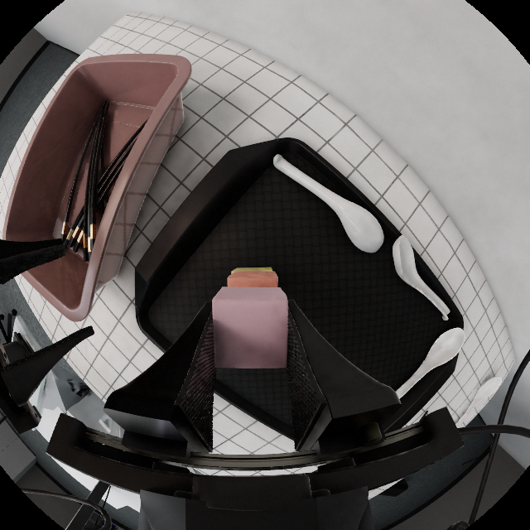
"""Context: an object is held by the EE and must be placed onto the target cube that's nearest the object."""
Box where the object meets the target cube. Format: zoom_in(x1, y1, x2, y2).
zoom_in(180, 260, 310, 390)
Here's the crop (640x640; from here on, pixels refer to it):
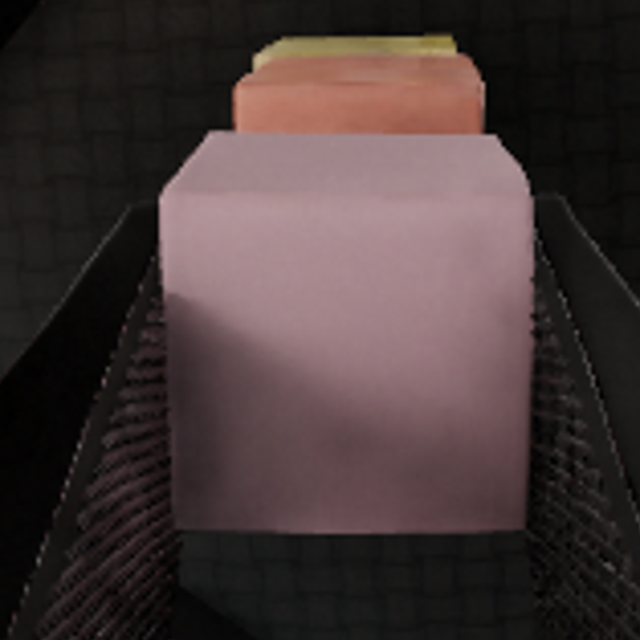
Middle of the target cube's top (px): (359, 205)
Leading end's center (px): (351, 272)
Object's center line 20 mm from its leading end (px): (350, 326)
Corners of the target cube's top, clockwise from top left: (231, 83), (482, 78), (485, 320), (243, 322)
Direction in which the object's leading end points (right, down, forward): [-0.05, -0.07, 1.00]
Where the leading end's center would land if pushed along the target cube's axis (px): (363, 224)
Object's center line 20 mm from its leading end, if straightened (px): (338, 327)
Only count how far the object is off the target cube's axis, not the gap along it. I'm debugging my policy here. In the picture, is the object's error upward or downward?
Downward
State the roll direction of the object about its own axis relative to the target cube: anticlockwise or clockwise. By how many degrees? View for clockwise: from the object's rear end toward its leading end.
2° clockwise
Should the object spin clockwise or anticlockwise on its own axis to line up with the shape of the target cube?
Anticlockwise
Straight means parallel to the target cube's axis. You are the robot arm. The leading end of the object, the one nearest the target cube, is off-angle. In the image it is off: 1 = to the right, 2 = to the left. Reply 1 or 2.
2
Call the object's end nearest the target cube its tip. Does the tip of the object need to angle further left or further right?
Further right
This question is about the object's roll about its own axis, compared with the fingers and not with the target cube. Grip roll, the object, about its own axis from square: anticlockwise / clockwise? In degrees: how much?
1° clockwise
